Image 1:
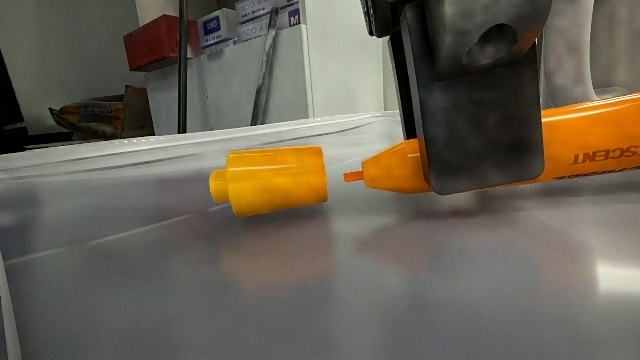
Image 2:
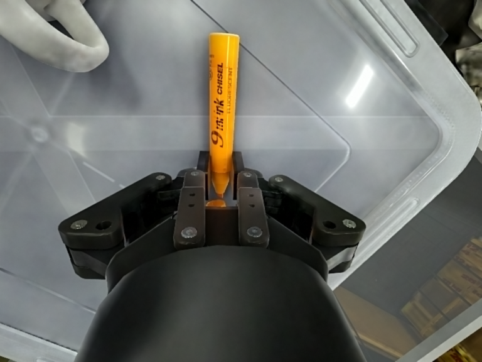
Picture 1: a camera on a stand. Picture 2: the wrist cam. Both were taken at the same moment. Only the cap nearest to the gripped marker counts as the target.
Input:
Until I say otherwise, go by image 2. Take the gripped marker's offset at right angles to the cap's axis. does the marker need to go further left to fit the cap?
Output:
yes
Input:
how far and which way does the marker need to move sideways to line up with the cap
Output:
5.4 mm left
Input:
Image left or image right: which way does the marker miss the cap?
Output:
Image right
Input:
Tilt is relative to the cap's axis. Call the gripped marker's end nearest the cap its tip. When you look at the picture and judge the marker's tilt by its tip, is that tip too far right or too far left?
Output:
The tip is too far left.
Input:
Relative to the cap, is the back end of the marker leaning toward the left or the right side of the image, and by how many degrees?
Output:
Toward the right side, 11 degrees
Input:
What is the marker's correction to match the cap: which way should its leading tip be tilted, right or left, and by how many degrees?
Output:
Right, 11 degrees
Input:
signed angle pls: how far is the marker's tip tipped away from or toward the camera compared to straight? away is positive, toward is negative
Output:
+6°
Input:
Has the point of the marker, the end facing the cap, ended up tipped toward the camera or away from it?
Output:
Away from it
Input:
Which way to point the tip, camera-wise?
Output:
Toward the camera.
